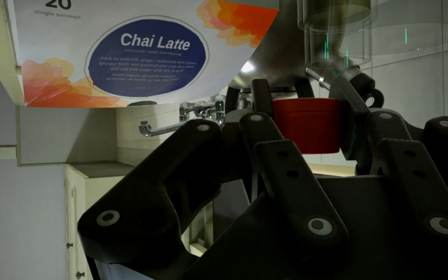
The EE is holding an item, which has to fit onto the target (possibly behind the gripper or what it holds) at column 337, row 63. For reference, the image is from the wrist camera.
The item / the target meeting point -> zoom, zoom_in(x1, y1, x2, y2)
zoom_in(190, 0, 410, 220)
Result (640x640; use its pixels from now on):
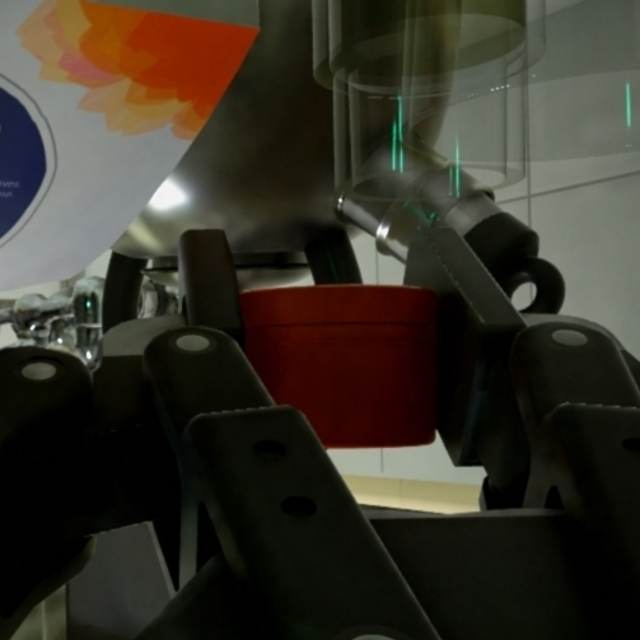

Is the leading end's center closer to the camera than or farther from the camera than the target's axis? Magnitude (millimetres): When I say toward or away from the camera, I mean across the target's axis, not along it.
farther, 4.1 mm

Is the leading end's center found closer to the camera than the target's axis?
no

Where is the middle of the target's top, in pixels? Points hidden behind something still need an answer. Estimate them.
[427, 184]

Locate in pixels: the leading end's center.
[326, 295]

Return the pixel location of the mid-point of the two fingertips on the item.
[310, 284]

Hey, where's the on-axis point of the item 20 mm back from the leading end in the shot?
[327, 427]

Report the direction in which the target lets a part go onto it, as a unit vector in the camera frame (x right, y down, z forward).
[-0.02, -1.00, -0.01]

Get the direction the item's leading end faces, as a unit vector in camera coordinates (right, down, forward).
[-0.01, -1.00, -0.01]

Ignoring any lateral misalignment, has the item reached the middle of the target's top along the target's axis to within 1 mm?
no

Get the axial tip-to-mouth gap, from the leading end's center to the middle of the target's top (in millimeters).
14.9 mm

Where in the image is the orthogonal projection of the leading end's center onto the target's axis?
[429, 288]

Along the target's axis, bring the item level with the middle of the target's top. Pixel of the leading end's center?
[325, 196]

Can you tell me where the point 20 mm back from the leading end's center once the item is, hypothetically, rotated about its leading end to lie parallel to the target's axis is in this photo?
[328, 427]
